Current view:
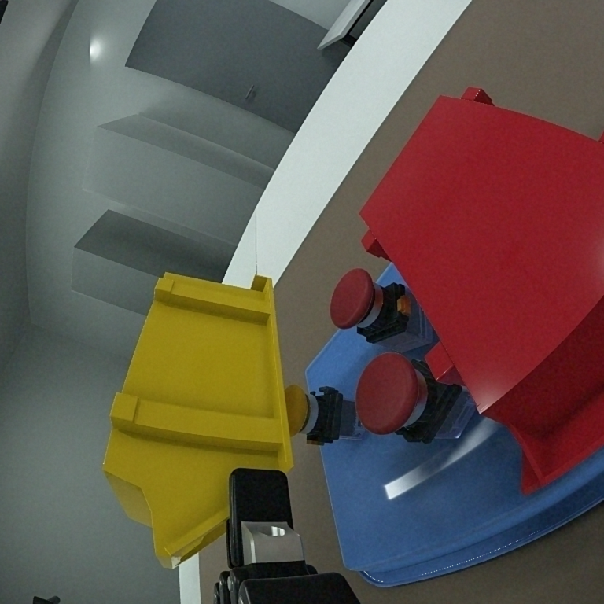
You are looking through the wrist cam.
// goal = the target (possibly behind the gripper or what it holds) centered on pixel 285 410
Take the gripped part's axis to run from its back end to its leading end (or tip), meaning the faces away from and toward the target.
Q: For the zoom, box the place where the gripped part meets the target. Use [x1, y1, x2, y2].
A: [70, 230, 420, 580]
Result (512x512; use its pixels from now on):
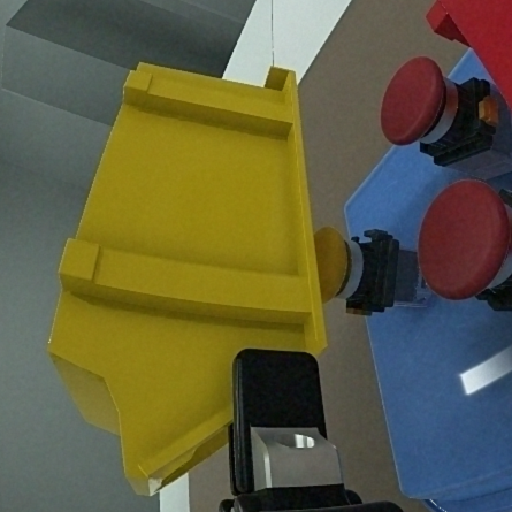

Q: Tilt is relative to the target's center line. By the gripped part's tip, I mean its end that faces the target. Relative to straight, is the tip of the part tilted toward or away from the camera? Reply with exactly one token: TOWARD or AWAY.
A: TOWARD

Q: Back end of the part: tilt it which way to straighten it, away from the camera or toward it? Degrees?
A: Toward the camera, 8°

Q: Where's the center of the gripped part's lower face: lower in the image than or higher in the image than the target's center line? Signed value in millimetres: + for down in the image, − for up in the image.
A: -2.0

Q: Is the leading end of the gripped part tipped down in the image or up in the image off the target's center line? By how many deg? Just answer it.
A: Up, 4°

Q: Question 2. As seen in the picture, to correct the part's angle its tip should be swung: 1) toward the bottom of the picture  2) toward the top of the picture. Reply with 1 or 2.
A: 1

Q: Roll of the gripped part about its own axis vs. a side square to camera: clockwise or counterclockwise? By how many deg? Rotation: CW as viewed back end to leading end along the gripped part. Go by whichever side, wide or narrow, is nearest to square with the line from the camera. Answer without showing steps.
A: Counterclockwise, 35°

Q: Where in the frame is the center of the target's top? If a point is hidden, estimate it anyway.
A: (315, 264)

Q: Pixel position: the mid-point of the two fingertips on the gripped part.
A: (271, 364)

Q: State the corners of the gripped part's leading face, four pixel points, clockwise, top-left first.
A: (295, 70), (328, 348), (252, 428), (247, 208)

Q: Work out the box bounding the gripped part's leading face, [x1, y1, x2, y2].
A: [247, 70, 328, 428]

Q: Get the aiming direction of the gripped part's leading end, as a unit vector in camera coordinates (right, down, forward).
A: [0.93, 0.20, 0.31]

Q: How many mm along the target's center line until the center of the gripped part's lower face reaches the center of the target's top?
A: 24.3 mm

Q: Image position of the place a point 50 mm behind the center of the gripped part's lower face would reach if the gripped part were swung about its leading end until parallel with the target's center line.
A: (165, 227)

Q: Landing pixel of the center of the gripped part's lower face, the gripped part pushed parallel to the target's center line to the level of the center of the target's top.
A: (317, 260)

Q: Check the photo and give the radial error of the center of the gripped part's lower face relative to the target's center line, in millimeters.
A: 2.7 mm
